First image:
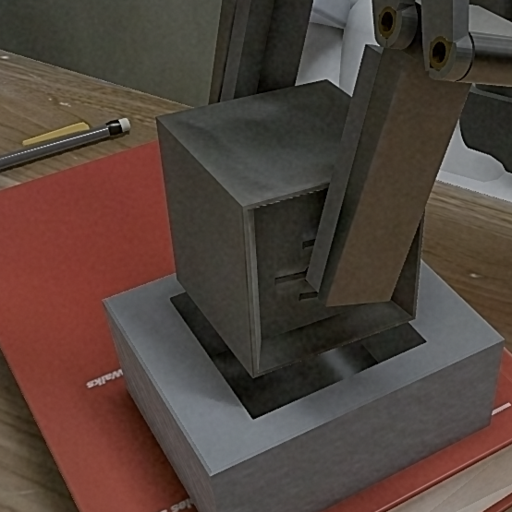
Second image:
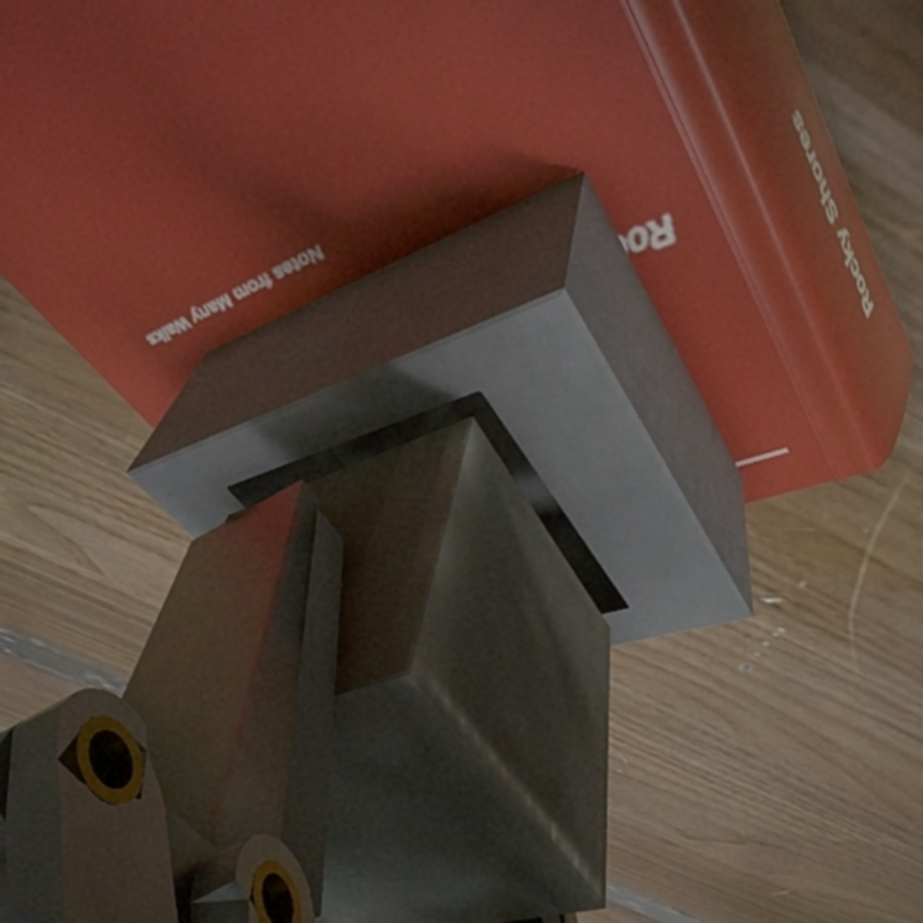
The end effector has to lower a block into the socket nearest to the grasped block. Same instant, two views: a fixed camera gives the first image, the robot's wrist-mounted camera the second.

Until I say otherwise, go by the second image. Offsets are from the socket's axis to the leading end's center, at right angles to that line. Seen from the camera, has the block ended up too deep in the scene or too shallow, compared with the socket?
Too shallow

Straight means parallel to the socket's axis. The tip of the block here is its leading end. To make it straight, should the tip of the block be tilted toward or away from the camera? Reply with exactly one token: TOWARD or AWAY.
TOWARD

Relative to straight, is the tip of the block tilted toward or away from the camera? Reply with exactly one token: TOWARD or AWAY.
AWAY
